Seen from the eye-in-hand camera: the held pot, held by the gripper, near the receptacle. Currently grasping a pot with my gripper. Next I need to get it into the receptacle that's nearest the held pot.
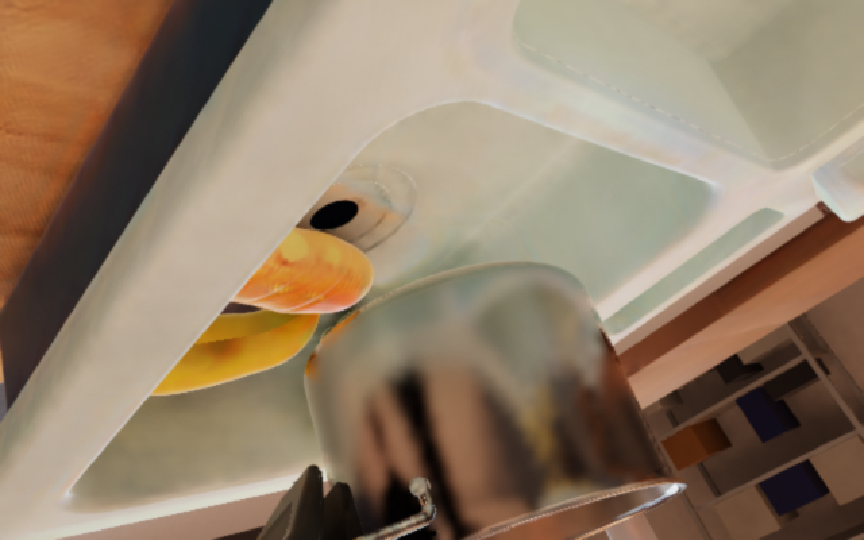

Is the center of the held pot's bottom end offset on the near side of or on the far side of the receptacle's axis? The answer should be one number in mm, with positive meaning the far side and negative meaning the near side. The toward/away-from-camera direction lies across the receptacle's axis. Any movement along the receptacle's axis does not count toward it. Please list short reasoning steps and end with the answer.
Leading end at (444, 332), receptacle at (403, 354)
Gap along the axis ≈ 6.3 mm
Pushed straight in, it lands at (435, 315)
Its miss has a component of 21.2 px to the near side
Scale that way ≈ 1.07 px/mm
Offset = 21.2 / 1.07 = 19.8 mm
Answer: -19.8
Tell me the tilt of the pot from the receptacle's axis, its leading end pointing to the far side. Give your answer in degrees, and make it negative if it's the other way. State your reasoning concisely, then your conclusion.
If it were straight, the pot would be seen about 70° from end-on
It's seen about 68° from end-on
Its rear end leans 70 - 68 = 2° to the near side, so its leading end points to the far side
Answer: 2
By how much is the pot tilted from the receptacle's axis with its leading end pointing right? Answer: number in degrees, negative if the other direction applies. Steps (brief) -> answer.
Leading end at (444, 332)
50 mm back along its center line: (499, 491)
If it were straight, that would be at (517, 485)
The difference has a component of 19.2 px left
At about 3.6 px/mm, that's 19.2 / 3.6 = 5.3 mm
Its rear end leans asin(5.3 / 50) = 6° that way, so its leading end points right
Answer: 6
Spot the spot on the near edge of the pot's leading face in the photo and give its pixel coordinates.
(422, 273)
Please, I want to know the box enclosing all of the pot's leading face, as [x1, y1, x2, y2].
[307, 255, 573, 392]
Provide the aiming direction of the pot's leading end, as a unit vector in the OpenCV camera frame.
[-0.30, -0.84, 0.46]
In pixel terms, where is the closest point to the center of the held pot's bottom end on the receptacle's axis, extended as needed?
(411, 370)
